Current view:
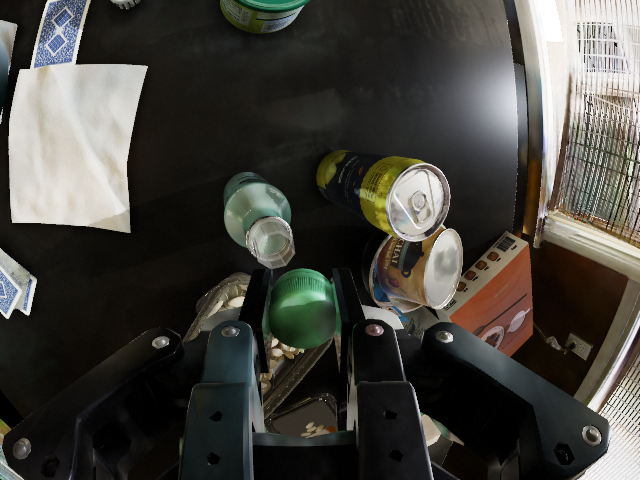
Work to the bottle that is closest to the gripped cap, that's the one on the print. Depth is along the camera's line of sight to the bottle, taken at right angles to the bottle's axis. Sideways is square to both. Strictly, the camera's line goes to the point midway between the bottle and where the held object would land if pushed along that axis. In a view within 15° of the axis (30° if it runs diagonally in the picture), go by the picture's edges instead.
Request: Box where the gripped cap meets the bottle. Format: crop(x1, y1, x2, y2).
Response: crop(240, 210, 380, 350)
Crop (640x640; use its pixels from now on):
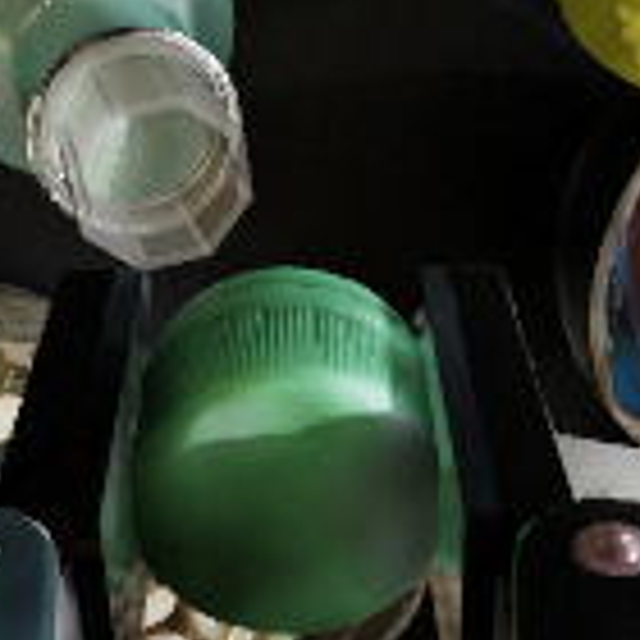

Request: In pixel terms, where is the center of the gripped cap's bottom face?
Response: (287, 392)

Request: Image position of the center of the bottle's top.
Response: (162, 183)

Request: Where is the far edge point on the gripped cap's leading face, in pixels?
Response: (343, 497)

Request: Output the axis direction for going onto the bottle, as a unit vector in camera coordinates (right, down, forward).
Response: [-0.33, -0.32, 0.89]

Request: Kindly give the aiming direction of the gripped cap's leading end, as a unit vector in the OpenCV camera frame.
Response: [-0.05, -0.34, 0.94]

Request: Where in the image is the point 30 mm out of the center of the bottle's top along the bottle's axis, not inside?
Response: (226, 302)

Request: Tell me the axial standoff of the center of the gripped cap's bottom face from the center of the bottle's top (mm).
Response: 35.9

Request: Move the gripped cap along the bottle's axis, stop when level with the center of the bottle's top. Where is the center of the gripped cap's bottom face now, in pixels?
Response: (199, 236)

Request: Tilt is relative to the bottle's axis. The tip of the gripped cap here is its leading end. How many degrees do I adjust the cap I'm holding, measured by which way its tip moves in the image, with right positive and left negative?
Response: -15°

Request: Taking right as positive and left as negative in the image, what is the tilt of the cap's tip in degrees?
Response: 15°

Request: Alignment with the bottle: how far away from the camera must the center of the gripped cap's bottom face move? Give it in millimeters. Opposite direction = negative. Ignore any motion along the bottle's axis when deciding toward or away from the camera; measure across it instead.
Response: -7.7

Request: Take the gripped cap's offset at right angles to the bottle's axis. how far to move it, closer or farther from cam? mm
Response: closer, 7.7 mm

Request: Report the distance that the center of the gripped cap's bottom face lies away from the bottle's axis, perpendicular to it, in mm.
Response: 7.7
